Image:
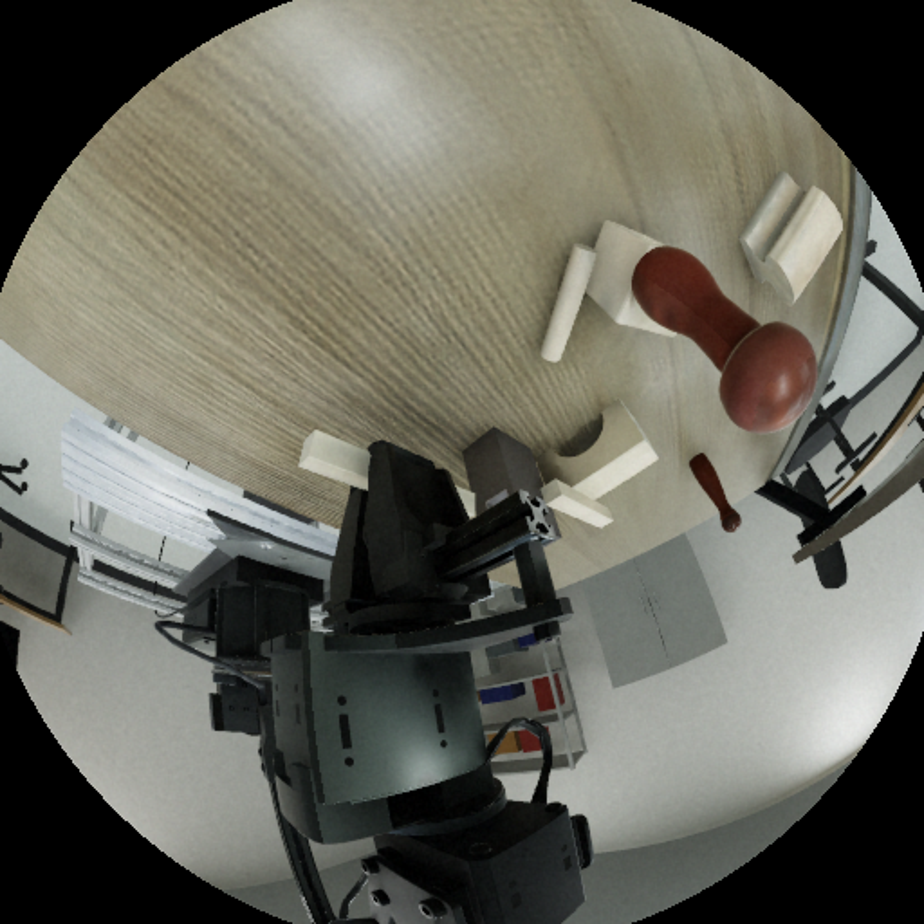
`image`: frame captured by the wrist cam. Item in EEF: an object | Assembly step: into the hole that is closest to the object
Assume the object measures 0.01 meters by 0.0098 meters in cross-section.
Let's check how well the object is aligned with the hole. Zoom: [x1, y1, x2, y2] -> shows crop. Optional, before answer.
[380, 410, 570, 600]
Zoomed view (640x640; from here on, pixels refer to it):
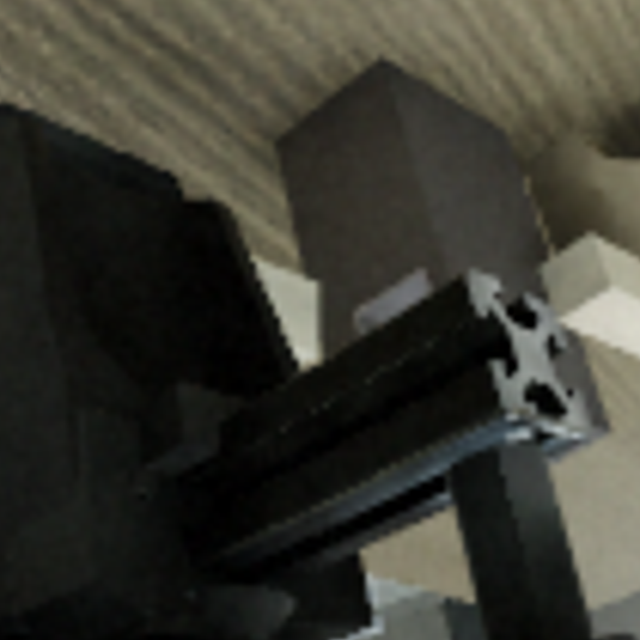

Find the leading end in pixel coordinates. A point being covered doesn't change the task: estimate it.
(291, 327)

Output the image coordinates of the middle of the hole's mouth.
(399, 330)

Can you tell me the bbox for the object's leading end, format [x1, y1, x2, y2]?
[262, 279, 320, 374]

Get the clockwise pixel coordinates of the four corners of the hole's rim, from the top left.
(358, 313), (420, 274), (442, 348), (377, 387)

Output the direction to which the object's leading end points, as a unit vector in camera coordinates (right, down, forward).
[0.71, 0.33, 0.62]

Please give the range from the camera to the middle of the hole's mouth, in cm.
15.0 cm

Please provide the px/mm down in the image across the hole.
7.7

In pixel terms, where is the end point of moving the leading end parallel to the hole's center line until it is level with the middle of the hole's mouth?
(373, 354)

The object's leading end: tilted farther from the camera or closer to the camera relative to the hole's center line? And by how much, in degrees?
Hard to tell from this view: somewhere between 26 degrees closer and 2 degrees farther. I'd look again from closer, or from another side.

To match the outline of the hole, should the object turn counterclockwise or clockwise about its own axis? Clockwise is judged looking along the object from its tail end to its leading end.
counterclockwise

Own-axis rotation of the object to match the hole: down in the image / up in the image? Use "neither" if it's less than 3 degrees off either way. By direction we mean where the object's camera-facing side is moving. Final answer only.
up

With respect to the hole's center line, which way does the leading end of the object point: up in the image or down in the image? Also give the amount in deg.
Unclear from this view: probably between 22 degrees up and 6 degrees down. A closer look or another angle would help.

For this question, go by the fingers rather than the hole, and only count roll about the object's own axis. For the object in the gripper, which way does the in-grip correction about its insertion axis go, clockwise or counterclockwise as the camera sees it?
counterclockwise

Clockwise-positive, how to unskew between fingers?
-14°

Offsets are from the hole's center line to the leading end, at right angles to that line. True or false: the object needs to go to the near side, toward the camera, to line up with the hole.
True

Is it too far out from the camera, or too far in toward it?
Too far out from the camera, 3 mm.

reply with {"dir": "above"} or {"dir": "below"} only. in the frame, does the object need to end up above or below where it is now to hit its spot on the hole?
{"dir": "above"}

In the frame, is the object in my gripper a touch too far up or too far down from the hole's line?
down

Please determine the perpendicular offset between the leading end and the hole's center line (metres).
0.005

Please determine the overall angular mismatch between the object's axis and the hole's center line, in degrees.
1
